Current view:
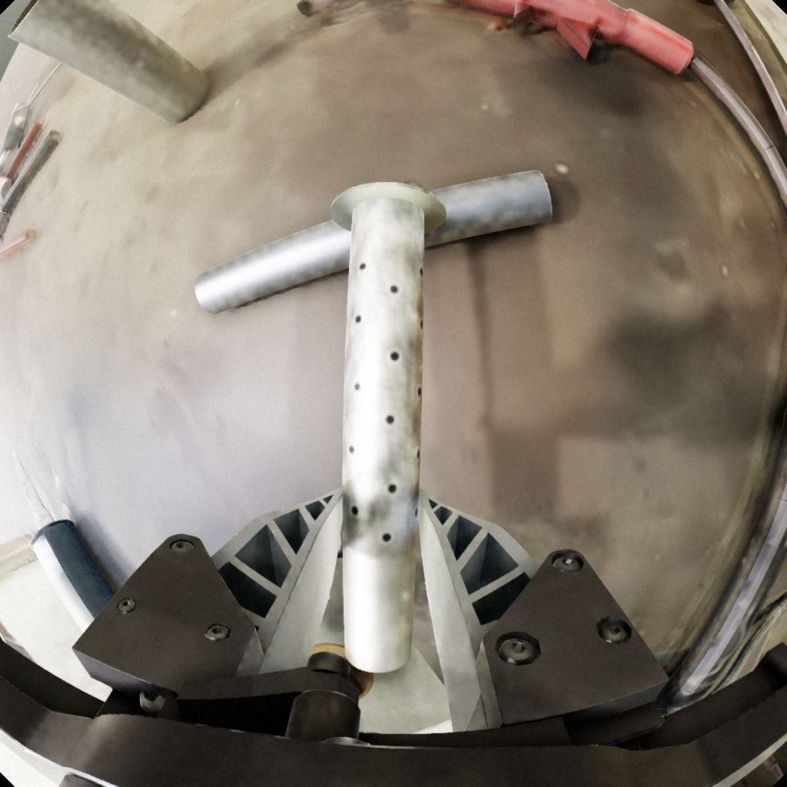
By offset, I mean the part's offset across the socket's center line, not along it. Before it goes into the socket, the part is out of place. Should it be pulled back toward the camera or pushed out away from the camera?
Pulled back

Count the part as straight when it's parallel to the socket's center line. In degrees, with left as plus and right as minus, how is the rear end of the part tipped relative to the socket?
+13°

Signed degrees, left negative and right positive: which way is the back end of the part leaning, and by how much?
-13°

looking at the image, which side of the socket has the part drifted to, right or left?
right

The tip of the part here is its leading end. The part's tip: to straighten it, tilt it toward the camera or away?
Away, by 9°.

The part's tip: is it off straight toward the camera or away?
Toward, by 9°.
